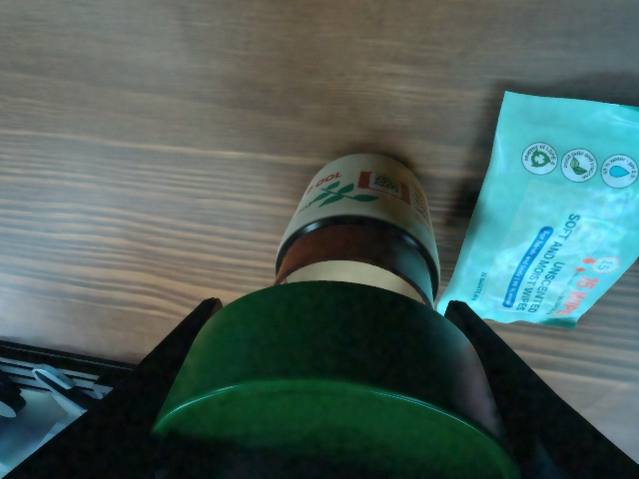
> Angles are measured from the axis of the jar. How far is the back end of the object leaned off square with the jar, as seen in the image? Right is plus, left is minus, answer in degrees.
5°
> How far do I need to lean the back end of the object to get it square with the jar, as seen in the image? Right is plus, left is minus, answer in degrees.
-5°
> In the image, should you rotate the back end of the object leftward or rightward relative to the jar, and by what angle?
Leftward, 5°
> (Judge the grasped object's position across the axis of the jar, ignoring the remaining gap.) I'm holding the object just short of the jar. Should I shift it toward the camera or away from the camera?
I should shift it away from the camera.
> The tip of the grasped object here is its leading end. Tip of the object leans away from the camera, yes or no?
Yes
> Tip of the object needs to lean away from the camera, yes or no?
No
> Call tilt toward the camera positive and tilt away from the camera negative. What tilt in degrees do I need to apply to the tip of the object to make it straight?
+4°
